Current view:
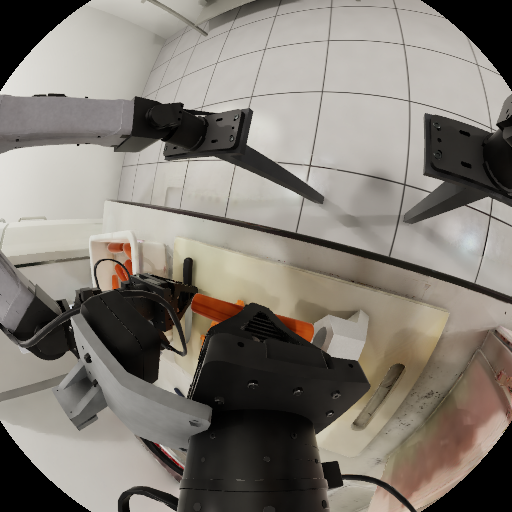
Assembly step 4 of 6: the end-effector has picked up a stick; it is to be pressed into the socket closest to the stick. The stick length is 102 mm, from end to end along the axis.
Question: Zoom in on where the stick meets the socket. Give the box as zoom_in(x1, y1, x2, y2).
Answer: zoom_in(210, 240, 390, 420)
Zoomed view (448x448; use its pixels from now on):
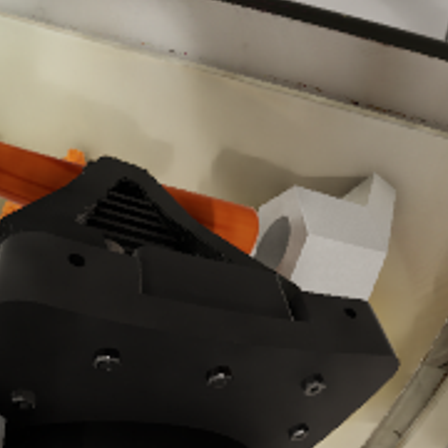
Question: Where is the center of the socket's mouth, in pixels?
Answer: (269, 251)
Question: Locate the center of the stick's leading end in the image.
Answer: (245, 245)
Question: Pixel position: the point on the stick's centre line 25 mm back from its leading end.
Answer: (180, 227)
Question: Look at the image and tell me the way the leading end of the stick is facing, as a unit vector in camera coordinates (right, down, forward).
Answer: [0.94, 0.34, 0.09]
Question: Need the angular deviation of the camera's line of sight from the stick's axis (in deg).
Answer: 64
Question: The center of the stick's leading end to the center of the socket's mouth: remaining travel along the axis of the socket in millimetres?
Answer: 16.0 mm
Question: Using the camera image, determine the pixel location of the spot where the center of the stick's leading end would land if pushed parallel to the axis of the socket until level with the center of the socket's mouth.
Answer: (284, 255)
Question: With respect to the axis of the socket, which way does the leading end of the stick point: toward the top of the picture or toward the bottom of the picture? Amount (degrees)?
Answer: 1° up
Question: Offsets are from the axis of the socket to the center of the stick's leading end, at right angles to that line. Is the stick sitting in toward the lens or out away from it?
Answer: in
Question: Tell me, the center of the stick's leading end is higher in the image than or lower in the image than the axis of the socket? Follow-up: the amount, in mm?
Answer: 0.1 mm lower
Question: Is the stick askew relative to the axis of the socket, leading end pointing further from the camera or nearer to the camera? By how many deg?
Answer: 1° further
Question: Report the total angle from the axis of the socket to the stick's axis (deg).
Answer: 1
